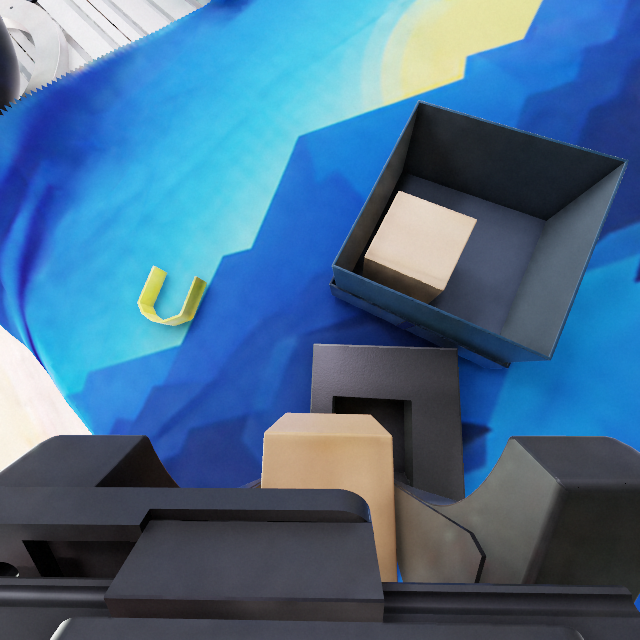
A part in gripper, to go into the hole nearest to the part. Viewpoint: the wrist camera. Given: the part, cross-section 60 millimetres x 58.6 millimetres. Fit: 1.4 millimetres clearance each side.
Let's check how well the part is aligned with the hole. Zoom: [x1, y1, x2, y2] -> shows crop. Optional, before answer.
[230, 290, 520, 580]
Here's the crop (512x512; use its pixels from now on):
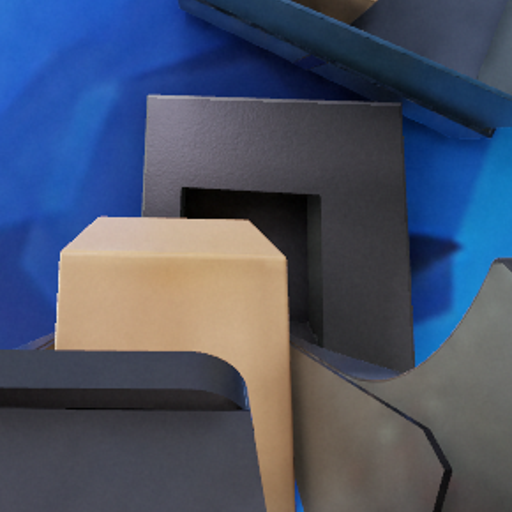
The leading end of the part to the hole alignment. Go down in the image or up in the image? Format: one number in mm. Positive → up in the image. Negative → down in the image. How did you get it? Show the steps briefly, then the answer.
Leading end at (172, 302), hole at (249, 265)
Gap along the axis ≈ 31.5 mm
Pushed straight in, it lands at (178, 277)
Its miss has a component of 14.4 px down in the image
Scale that way ≈ 2.45 px/mm
Offset = 14.4 / 2.45 = 5.9 mm
Answer: 5.9
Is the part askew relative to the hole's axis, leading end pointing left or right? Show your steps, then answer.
Leading end at (172, 302)
30 mm back along its center line: (171, 334)
If it were straight, that would be at (163, 336)
The difference has a component of 8.1 px right
At about 3.23 px/mm, that's 8.1 / 3.23 = 2.5 mm
Its tail end leans asin(2.5 / 30) = 5° that way, so its leading end points left
Answer: left
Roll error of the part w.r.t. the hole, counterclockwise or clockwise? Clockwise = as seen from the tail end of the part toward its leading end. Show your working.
Across its leading end, its midline runs from (94, 300) to (251, 305)
Matched to the hole, that would run from (94, 297) to (251, 307)
So it's rolled about 2° counterclockwise
Answer: counterclockwise
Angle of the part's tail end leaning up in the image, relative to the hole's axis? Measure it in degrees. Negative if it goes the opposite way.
1
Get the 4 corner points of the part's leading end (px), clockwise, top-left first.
(97, 216), (249, 219), (253, 396), (90, 390)
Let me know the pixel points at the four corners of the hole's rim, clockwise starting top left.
(181, 186), (320, 194), (323, 352), (176, 337)
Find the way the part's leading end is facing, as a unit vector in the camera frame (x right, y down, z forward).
[0.03, 0.20, 0.98]
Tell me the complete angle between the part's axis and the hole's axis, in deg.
5 degrees
